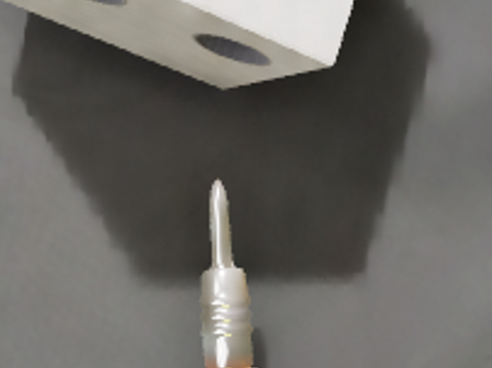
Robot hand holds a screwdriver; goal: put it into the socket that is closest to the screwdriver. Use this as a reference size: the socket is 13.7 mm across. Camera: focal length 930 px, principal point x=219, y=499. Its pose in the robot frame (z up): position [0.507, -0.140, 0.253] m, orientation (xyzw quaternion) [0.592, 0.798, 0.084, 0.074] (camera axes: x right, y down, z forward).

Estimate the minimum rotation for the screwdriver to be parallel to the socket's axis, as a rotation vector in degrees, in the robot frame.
[0, 1, -20]
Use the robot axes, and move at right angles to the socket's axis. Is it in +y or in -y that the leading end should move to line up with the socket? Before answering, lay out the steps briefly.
Move right ≈ -3.9 mm, along [0.00, 1.00, -0.06]
Move away from the camera ≈ 0.4 mm, along [0.00, -0.06, -1.00]
y: -3.9 × 1.0 + 0.4 × -0.06 = -3.9 mm
Final answer: -y
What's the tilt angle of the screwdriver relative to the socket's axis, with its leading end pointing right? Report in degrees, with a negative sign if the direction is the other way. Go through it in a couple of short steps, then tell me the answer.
Leading end at x=217, y=180
30 mm back along its center line: x=227, y=344
If it were straight, that would be at x=172, y=337
The difference has a component of 54.5 px right
At about 5.22 px/mm, that's 54.5 / 5.22 = 10.4 mm
Its tail end leans asin(10.4 / 30) = 20° that way, so its leading end points left
Final answer: -20
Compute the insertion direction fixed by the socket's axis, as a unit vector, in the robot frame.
[-1.00, 0.00, 0.00]
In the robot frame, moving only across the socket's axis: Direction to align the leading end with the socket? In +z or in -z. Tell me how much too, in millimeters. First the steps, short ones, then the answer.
Move right ≈ -3.9 mm, along [0.00, 1.00, -0.06]
Move away from the camera ≈ 0.4 mm, along [0.00, -0.06, -1.00]
z: -3.9 × -0.06 + 0.4 × -1.0 = -0.2 mm
Final answer: -z, 0.2 mm
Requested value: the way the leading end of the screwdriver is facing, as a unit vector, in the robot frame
[-0.94, -0.35, -0.01]
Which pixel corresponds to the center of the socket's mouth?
x=231, y=50
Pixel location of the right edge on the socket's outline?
x=268, y=62
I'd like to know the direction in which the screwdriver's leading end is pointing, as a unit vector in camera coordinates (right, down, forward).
[-0.07, -0.98, -0.21]
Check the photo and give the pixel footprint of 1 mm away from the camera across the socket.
1.3
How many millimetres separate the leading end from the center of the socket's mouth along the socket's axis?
22.1 mm
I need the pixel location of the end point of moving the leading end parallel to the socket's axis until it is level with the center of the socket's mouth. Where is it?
x=252, y=56
